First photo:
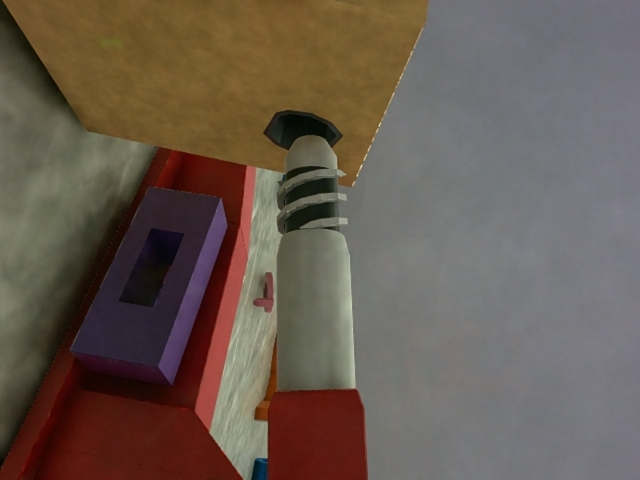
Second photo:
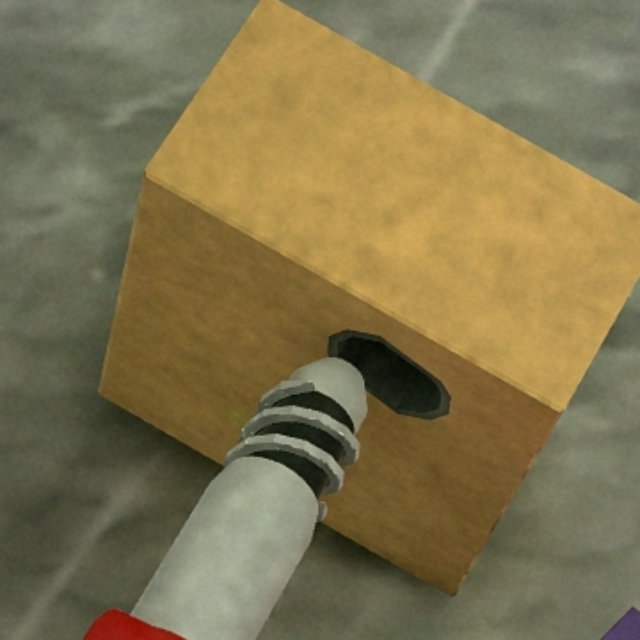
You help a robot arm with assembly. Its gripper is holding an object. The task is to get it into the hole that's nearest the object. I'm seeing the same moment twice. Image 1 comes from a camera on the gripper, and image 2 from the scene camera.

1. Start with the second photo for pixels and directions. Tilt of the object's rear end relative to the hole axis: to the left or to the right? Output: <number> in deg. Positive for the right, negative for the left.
1

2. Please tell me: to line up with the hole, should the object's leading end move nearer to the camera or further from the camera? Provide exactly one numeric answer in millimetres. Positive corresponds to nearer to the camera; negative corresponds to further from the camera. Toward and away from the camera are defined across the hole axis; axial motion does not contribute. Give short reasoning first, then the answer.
The second photo: leading end at (341, 374), hole at (388, 375)
The first photo: leading end at (310, 141), hole at (302, 134)
Let g be the gap along the axis, d the offset away from the second photo's camera, and s the offset to the right in the second photo
s ≈ -5.3 mm
In the second photo it looks 3.1 mm out along the axis: 0.9 g + 0.43 d = 3.1
In the first photo it looks 2.0 mm across the axis (right is positive): -1.0 d - 0.04 s = 2.0
Solving: g = 4.3 mm, d = -1.8 mm
=> -1.8

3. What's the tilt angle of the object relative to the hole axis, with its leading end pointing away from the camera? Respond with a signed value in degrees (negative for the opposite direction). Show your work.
If it were straight, the object would be seen about 65° from end-on
It's seen about 53° from end-on
Its rear end leans 65 - 53 = 12° nearer to the camera, so its leading end points further from the camera
=> 12
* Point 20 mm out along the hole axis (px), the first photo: (284, 216)
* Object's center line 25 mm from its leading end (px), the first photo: (313, 256)
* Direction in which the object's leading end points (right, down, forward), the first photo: [-0.03, -0.96, 0.27]
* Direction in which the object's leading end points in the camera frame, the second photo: [0.39, -0.67, 0.63]
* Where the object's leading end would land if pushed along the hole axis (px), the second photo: (356, 349)
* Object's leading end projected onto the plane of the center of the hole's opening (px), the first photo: (313, 124)

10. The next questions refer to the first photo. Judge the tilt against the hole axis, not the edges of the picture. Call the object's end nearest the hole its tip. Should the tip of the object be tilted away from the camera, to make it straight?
Yes

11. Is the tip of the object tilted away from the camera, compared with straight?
No

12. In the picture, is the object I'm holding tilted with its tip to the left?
Yes

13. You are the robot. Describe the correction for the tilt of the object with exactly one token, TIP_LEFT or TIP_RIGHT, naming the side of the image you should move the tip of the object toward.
TIP_RIGHT

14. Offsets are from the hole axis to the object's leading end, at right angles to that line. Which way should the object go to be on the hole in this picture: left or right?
left

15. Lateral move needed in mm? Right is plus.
-2.0 mm
